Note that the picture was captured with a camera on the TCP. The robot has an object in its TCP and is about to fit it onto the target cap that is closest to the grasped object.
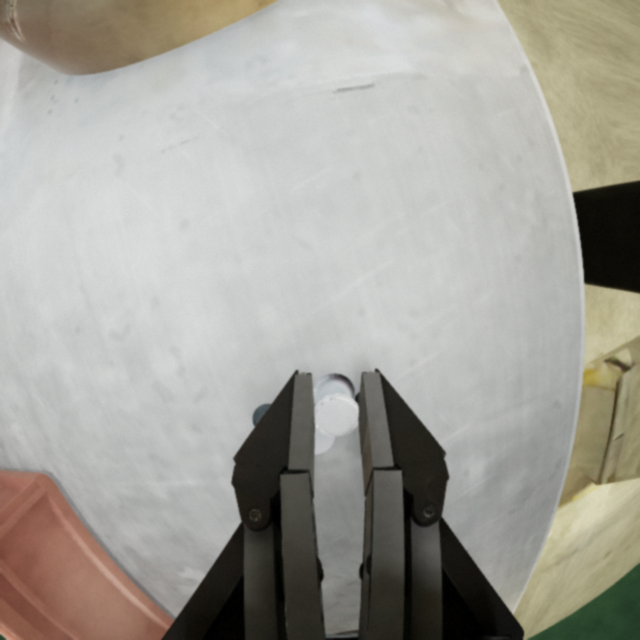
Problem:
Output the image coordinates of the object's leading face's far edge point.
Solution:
(339, 434)
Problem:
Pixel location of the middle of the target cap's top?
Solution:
(334, 395)
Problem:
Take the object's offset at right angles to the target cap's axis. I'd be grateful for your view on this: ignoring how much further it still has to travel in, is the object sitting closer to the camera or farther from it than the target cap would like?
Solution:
farther
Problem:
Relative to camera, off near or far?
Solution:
Far
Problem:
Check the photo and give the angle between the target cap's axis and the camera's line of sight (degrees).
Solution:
25 degrees
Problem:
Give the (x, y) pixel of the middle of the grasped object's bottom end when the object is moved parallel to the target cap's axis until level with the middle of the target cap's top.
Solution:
(334, 399)
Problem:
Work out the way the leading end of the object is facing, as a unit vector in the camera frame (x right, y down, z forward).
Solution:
[-0.03, -0.19, 0.98]
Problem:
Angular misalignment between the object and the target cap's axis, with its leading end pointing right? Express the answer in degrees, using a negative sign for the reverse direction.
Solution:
-1
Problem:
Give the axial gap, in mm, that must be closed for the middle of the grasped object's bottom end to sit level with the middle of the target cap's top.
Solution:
14.6 mm
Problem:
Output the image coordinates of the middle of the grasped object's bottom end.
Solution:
(336, 414)
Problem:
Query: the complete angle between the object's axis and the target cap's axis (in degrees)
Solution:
1 degree
